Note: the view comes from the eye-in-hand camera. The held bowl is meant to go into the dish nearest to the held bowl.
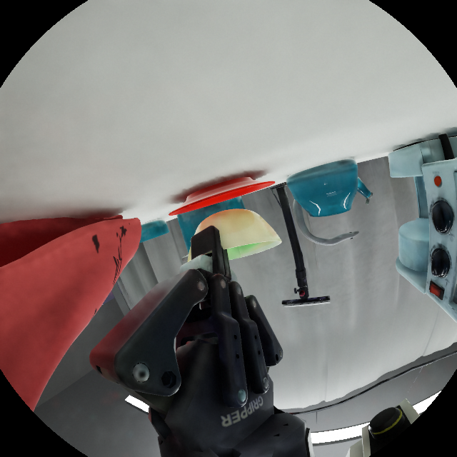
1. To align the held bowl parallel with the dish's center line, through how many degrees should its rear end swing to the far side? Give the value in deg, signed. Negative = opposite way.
21.5
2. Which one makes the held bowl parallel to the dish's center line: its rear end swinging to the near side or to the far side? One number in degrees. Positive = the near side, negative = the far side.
-21.5
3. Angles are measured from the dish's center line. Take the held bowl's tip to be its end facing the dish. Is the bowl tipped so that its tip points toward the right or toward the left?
Its tip points toward the right.
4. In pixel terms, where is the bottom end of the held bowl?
[226, 215]
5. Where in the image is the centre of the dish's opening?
[220, 199]
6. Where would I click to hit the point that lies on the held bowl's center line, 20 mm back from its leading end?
[231, 236]
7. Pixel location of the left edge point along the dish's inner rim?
[176, 214]
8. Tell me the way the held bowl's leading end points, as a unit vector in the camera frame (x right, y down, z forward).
[-0.21, -0.94, 0.26]
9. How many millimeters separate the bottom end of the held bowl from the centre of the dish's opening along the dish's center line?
15.8 mm
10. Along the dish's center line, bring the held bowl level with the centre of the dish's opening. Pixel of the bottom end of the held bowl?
[221, 199]
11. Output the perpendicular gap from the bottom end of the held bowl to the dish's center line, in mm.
0.5
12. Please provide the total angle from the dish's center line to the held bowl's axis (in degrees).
22.0
